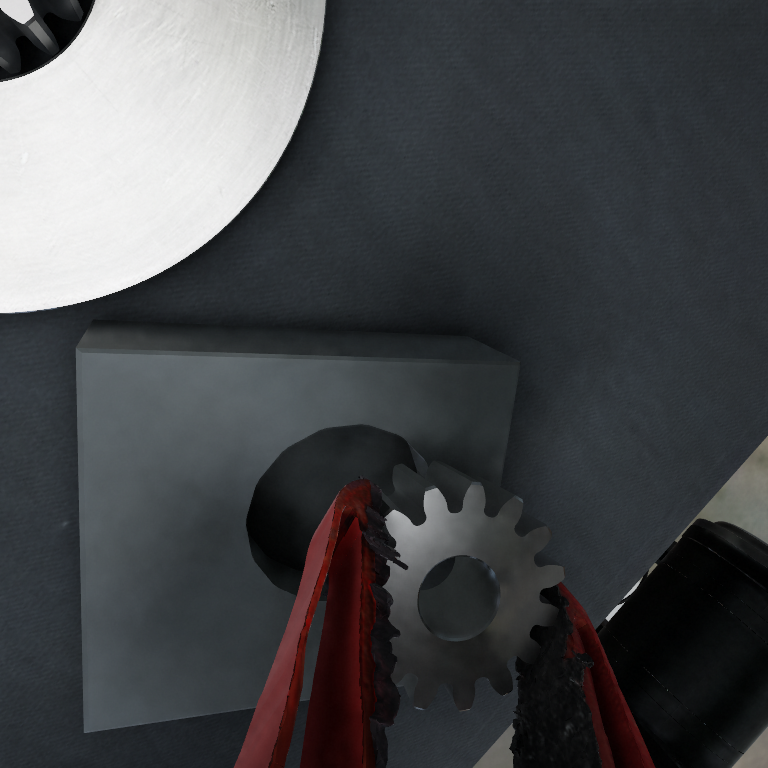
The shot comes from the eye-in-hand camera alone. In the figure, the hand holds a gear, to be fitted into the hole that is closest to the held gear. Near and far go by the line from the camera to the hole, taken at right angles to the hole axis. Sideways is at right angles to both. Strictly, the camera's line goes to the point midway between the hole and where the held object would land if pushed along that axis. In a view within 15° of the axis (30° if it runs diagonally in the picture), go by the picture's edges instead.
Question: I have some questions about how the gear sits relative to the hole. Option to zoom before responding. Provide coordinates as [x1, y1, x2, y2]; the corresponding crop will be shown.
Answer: [200, 298, 670, 768]
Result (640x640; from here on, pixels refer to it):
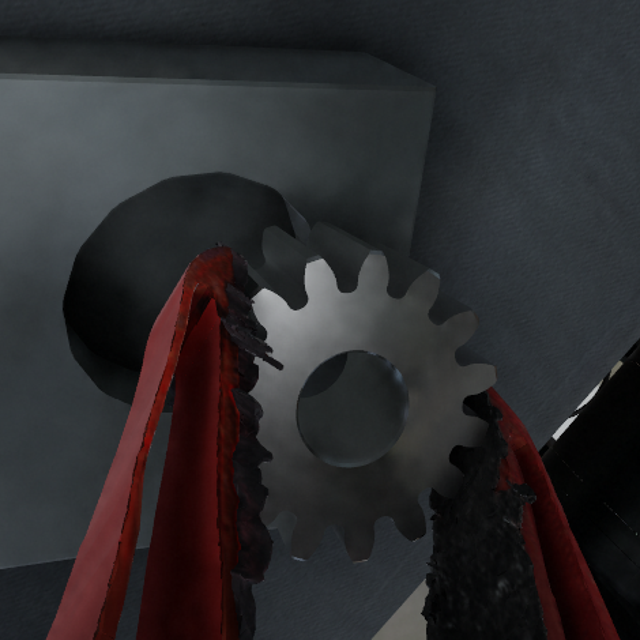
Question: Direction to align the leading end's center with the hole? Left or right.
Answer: left
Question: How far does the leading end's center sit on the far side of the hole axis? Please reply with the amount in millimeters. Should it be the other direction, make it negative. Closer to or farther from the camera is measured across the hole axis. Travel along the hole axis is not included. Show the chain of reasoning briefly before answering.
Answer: Leading end at (302,351), hole at (198,297)
Gap along the axis ≈ 10.2 mm
Pushed straight in, it lands at (281,320)
Its miss has a component of 64.7 px away from the camera
Scale that way ≈ 5.01 px/mm
Offset = 64.7 / 5.01 = 12.9 mm
Answer: 12.9
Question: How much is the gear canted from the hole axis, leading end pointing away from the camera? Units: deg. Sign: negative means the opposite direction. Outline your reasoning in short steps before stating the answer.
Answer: Leading end at (302,351)
20 mm back along its center line: (340,394)
If it were straight, that would be at (354,425)
The difference has a component of 29.2 px toward the camera
At about 5.58 px/mm, that's 29.2 / 5.58 = 5.2 mm
Its tail end leans asin(5.2 / 20) = 15° that way, so its leading end points away from the camera
Answer: 15
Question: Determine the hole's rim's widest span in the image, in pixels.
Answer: 268
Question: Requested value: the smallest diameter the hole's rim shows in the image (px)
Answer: 228
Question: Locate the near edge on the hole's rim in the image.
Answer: (132,194)
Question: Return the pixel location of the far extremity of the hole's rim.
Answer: (256,388)
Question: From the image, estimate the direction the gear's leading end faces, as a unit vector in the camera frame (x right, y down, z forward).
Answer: [-0.21, -0.04, 0.98]
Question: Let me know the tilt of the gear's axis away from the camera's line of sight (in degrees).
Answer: 23
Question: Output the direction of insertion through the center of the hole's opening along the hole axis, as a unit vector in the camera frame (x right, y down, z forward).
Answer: [-0.31, -0.28, 0.91]
